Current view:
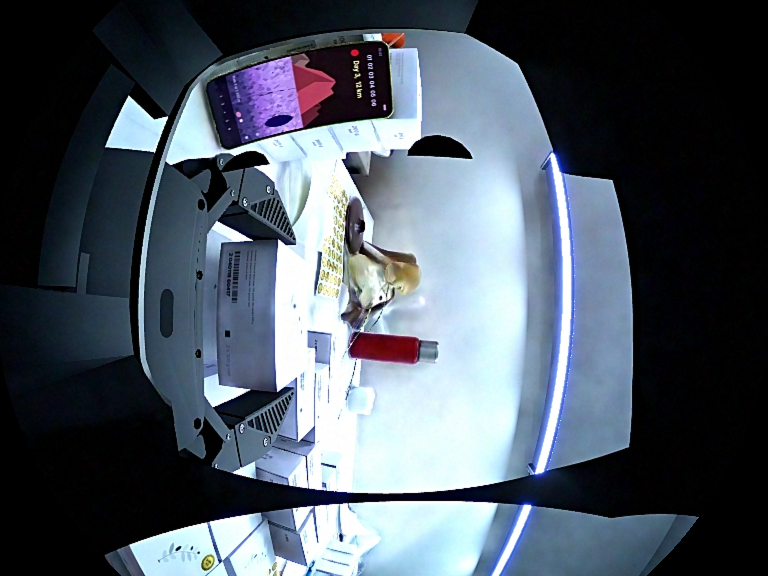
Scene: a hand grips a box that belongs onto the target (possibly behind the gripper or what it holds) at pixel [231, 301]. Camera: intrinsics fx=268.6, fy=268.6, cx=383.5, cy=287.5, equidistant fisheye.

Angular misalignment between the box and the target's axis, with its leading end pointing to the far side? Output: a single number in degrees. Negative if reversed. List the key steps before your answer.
Leading end at [243, 314]
30 mm back along its center line: [275, 315]
If it were straight, that would be at [272, 318]
The difference has a component of 3.7 px to the far side
At about 0.65 px/mm, that's 3.7 / 0.65 = 5.7 mm
Its tail end leans asin(5.7 / 30) = 11° that way, so its leading end points to the near side
=> -11
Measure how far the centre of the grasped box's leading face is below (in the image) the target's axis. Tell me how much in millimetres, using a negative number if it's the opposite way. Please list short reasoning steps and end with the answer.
Leading end at [243, 314], target at [231, 301]
Gap along the axis ≈ 14.5 mm
Pushed straight on, it lands at [231, 312]
Its miss has a component of 11.4 px toward the bottom of the picture
Scale that way ≈ 1.15 px/mm
Offset = 11.4 / 1.15 = 9.9 mm
=> 9.9
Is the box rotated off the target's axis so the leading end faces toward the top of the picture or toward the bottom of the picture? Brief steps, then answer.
Leading end at [243, 314]
30 mm back along its center line: [275, 315]
If it were straight, that would be at [272, 318]
The difference has a component of 3.4 px toward the top of the picture
At about 1.24 px/mm, that's 3.4 / 1.24 = 2.7 mm
Its tail end leans asin(2.7 / 30) = 5° that way, so its leading end points toward the bottom of the picture
=> Down
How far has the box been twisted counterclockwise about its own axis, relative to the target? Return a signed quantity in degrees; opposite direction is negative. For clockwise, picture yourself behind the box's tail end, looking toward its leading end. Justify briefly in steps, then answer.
Across its leading end, its midline runs from [244, 373] to [246, 255]
Matched to the target, that would run from [243, 374] to [248, 256]
So it's rolled about 4° counterclockwise
=> 4
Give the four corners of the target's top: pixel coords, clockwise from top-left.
[209, 227], [267, 257], [254, 357], [189, 361]
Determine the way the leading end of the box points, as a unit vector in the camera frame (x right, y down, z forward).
[-1.00, 0.00, -0.04]
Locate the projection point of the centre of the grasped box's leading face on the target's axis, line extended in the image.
[244, 302]
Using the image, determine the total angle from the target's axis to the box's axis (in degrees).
12
